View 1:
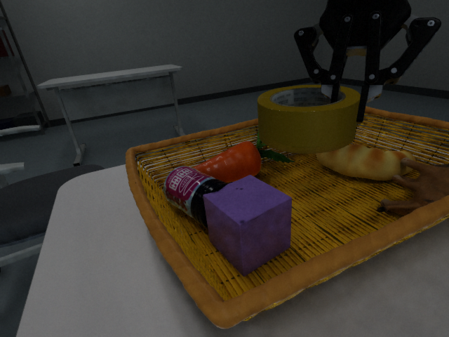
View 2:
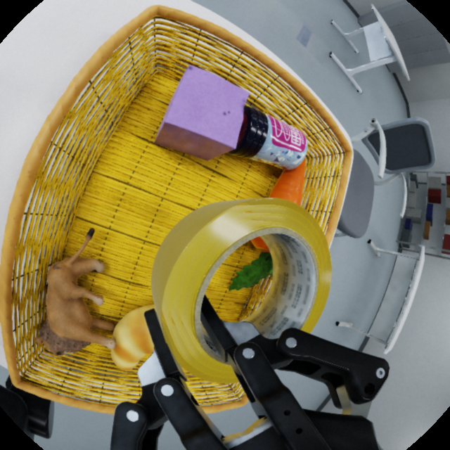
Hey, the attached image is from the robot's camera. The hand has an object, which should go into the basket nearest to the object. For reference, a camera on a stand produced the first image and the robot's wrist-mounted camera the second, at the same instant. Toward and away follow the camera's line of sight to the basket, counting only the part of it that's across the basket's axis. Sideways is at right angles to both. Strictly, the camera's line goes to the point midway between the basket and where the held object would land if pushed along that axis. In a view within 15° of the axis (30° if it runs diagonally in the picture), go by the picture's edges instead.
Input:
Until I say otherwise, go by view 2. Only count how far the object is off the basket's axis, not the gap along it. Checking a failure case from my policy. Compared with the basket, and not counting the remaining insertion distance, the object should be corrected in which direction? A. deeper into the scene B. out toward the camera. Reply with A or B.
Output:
B
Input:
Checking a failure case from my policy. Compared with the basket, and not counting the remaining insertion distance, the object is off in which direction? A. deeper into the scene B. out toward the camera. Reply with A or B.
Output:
A
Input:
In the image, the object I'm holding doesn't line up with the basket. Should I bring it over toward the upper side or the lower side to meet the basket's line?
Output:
upper
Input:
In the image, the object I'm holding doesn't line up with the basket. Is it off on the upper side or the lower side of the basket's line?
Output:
lower
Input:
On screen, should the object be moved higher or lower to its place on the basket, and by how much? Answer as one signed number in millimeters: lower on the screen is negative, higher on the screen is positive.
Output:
+3.8 mm
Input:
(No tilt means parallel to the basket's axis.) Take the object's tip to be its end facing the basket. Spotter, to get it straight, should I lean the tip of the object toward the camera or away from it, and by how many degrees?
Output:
Toward the camera, 3°
